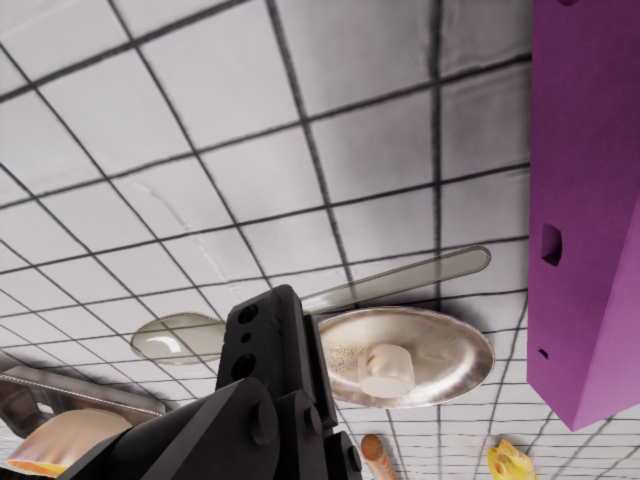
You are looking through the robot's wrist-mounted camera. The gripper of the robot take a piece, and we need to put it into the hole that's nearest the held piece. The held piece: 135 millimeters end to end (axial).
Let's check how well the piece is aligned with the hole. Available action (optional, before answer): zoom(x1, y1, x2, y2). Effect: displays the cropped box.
zoom(340, 80, 640, 380)
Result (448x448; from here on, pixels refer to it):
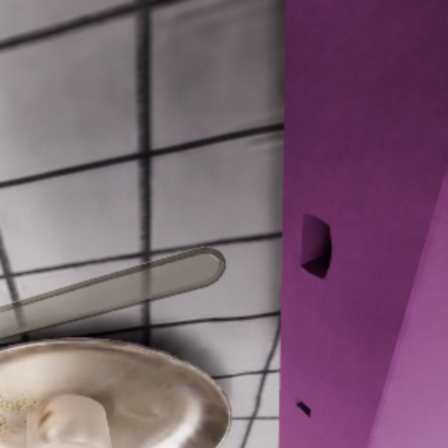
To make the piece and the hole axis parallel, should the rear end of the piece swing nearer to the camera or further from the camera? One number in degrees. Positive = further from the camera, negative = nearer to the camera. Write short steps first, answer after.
If it were straight, the piece would be seen about 66° from end-on
It's seen about 76° from end-on
Its rear end leans 76 - 66 = 10° further from the camera, so its leading end points nearer to the camera
=> -10
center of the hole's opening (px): [315, 248]
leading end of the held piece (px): [226, 261]
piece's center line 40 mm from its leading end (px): [26, 316]
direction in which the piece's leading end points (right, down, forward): [0.91, -0.31, -0.27]
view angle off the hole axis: 58°
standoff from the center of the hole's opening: 15.1 mm
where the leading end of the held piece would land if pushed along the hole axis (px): [301, 225]
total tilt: 15°
